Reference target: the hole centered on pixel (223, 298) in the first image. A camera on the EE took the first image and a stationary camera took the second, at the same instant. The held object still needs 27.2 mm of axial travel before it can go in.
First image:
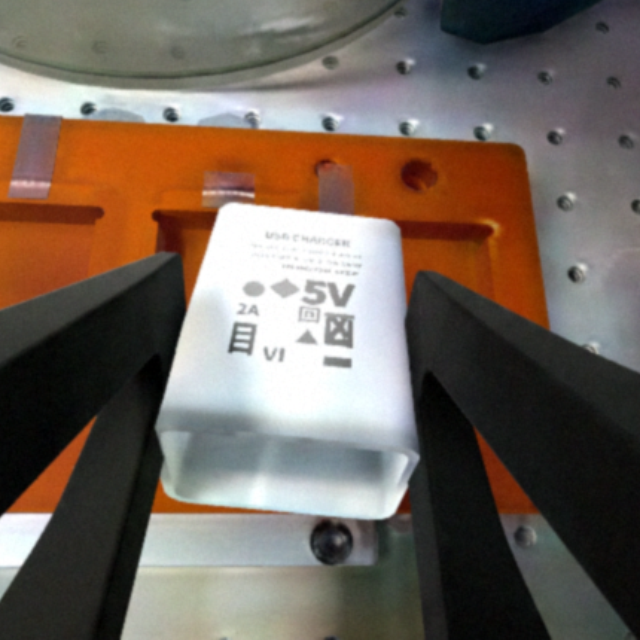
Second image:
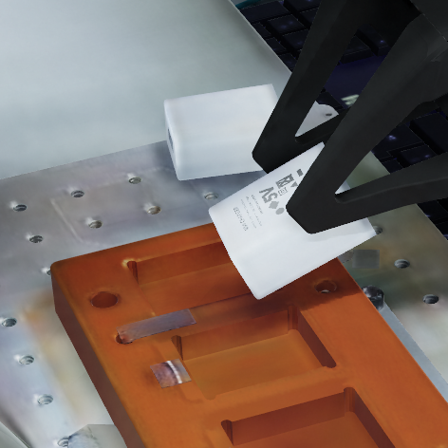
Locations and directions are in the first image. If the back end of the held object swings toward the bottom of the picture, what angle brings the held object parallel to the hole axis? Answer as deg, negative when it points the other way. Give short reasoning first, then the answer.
Lower end at (292,386)
20 mm back along its center line: (299,312)
If it were straight, that would be at (298,360)
The difference has a component of 50.3 px toward the top of the picture
At about 6.46 px/mm, that's 50.3 / 6.46 = 7.8 mm
Its back end leans asin(7.8 / 20) = 23° that way, so its lower end points toward the bottom of the picture
Answer: 23
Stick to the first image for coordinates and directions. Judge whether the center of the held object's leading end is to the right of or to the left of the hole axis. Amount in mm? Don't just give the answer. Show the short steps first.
Lower end at (292,386), hole at (223,298)
Gap along the axis ≈ 27.2 mm
Pushed straight in, it lands at (287,408)
Its miss has a component of 68.1 px right
Scale that way ≈ 4.28 px/mm
Offset = 68.1 / 4.28 = 15.9 mm
Answer: 15.9 mm right
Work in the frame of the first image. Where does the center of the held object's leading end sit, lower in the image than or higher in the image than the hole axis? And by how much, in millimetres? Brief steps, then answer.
Lower end at (292,386), hole at (223,298)
Gap along the axis ≈ 27.2 mm
Pushed straight in, it lands at (287,408)
Its miss has a component of 108.6 px toward the bottom of the picture
Scale that way ≈ 4.13 px/mm
Offset = 108.6 / 4.13 = 26.3 mm
Answer: 26.3 mm lower
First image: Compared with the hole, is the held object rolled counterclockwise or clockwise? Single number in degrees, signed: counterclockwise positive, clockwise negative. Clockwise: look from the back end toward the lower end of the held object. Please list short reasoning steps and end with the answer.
Across its lower end, its midline runs from (202,377) to (382,395)
Matched to the hole, that would run from (200,384) to (382,388)
So it's rolled about 5° clockwise
Answer: -5
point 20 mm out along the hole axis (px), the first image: (216,265)
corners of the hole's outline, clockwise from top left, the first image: (152,207), (304,215), (302,397), (131,394)
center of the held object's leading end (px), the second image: (303,243)
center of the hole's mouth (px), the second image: (252,351)
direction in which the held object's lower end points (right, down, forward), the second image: [0.46, 0.68, 0.57]
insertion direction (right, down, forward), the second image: [0.09, 0.84, 0.54]
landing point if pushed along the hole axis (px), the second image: (306,307)
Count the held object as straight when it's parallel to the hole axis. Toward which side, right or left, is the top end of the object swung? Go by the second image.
left
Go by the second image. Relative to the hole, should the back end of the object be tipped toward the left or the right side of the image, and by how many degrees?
Toward the right side, 22 degrees
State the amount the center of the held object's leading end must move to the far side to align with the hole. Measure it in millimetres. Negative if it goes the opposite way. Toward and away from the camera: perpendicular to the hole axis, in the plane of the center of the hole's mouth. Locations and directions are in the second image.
-24.0
